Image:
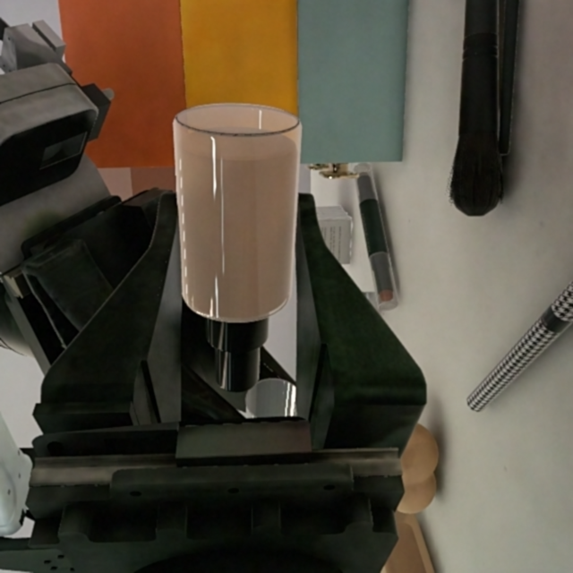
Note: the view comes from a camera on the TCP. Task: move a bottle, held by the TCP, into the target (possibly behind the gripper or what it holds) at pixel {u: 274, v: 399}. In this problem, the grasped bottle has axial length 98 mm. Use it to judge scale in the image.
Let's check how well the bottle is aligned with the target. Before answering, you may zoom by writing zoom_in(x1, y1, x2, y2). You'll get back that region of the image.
zoom_in(60, 250, 320, 510)
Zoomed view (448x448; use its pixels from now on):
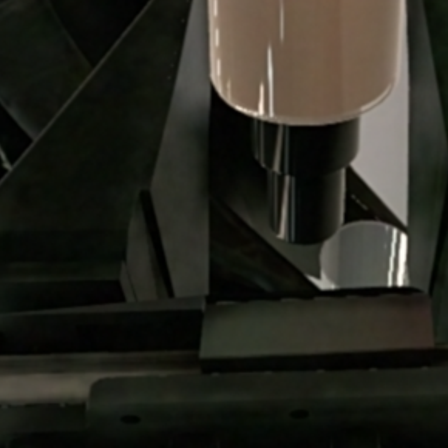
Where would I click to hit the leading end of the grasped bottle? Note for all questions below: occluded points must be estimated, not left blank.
(305, 223)
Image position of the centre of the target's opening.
(369, 258)
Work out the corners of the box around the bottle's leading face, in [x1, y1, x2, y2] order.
[268, 201, 342, 248]
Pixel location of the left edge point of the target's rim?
(322, 255)
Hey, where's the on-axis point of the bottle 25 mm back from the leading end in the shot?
(306, 129)
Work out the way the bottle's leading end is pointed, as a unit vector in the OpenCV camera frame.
[-0.05, 0.86, 0.50]
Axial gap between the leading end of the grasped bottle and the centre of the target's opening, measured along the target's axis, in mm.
12.5 mm
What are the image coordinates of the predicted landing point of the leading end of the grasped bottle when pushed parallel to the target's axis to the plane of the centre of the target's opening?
(304, 260)
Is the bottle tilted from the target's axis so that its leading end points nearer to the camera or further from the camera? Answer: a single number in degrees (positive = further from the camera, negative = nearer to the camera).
-9.3
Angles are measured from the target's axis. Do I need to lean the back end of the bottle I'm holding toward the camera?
Yes.
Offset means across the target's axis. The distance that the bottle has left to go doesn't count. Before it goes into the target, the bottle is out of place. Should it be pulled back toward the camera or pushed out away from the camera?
Pushed out
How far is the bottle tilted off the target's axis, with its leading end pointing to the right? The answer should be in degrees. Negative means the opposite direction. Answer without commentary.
1.9
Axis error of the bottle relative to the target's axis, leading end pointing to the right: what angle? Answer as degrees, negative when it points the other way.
1.9
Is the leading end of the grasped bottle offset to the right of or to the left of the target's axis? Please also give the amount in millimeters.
14.8 mm left
